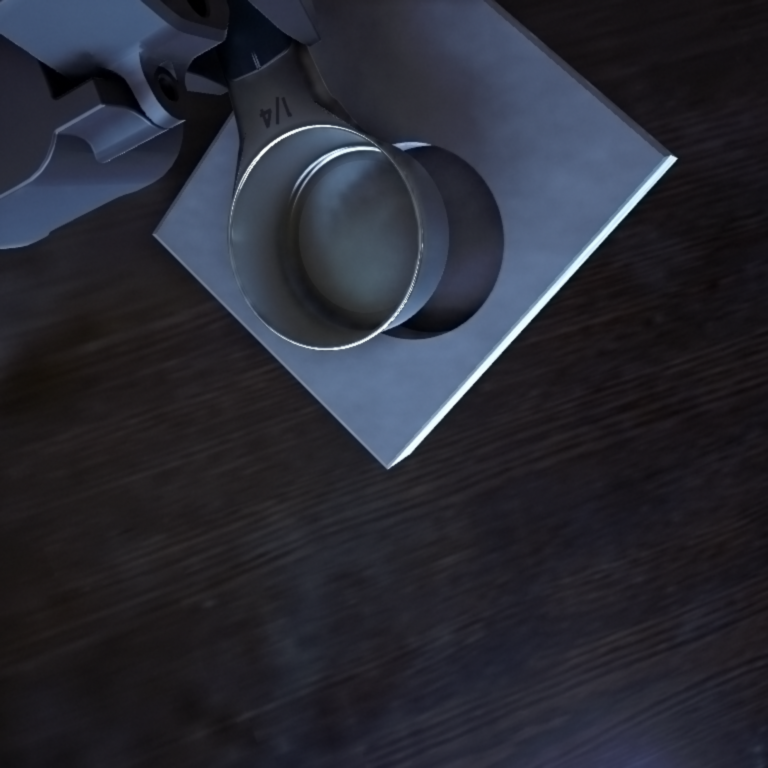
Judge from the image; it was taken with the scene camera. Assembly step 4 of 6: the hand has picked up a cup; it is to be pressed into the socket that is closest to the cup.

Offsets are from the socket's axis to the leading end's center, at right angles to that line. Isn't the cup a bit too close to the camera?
No

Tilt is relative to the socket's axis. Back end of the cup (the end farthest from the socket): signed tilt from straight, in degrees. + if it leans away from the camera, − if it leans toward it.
4°

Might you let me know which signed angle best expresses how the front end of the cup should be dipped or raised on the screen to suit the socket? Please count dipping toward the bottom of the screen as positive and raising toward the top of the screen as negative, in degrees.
-2°

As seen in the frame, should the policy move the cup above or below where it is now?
Below

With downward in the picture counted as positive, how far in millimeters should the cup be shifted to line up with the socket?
+2.8 mm
